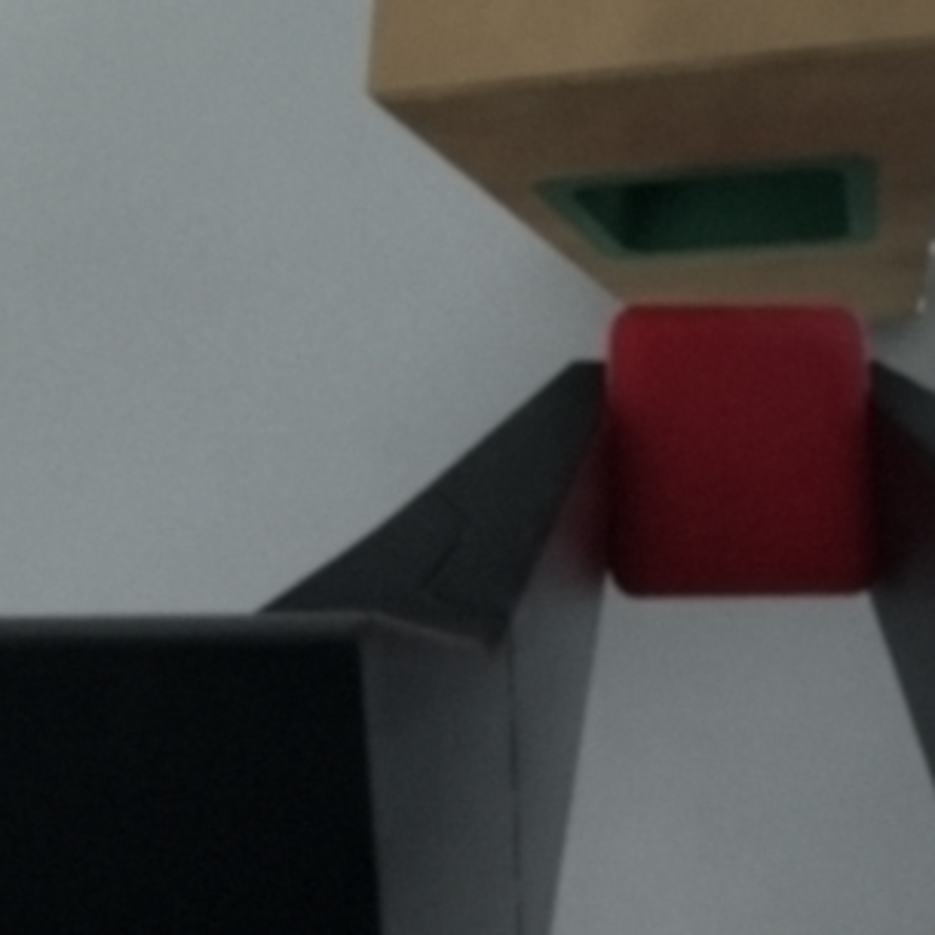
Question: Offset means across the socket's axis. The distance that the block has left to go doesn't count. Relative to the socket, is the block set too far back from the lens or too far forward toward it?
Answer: Too far forward toward the lens, 3.2 mm.
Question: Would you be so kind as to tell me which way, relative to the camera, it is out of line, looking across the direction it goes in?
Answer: Toward the camera
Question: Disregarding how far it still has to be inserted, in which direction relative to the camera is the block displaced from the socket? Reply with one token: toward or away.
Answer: toward
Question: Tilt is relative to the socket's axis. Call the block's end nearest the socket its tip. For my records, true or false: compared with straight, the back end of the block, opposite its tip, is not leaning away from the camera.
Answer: False
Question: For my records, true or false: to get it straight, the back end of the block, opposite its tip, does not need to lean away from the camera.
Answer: True
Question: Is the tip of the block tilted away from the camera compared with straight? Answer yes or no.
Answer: no
